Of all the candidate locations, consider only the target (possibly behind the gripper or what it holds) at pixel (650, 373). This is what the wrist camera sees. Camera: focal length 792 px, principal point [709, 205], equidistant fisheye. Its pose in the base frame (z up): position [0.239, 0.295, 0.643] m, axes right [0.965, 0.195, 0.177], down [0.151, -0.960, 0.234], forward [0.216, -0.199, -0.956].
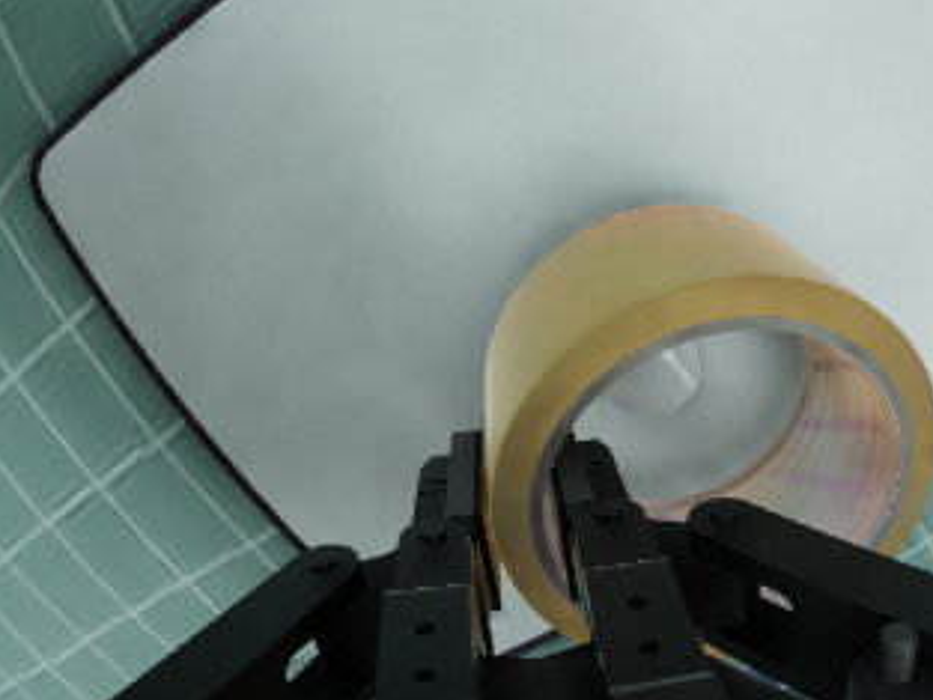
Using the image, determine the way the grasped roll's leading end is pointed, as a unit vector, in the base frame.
[-0.09, -0.01, -1.00]
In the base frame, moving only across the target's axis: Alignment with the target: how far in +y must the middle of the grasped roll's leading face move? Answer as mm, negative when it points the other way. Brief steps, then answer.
Move right ≈ -4.2 mm, along [0.91, 0.41, 0.00]
Move away from the camera ≈ 0.4 mm, along [0.41, -0.91, 0.00]
y: -4.2 × 0.41 + 0.4 × -0.91 = -2.1 mm
Answer: -2.1
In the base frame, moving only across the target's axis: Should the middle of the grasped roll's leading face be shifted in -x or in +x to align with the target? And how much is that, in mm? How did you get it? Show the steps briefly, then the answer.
Move right ≈ -4.2 mm, along [0.91, 0.41, 0.00]
Move away from the camera ≈ 0.4 mm, along [0.41, -0.91, 0.00]
x: -4.2 × 0.91 + 0.4 × 0.41 = -3.7 mm
Answer: -x, 3.7 mm
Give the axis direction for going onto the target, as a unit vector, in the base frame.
[0.00, 0.00, -1.00]
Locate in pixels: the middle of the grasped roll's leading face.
[669, 381]
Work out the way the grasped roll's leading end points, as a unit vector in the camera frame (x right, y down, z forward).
[-0.27, -0.23, 0.93]
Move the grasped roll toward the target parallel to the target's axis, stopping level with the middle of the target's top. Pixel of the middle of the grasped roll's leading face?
[665, 367]
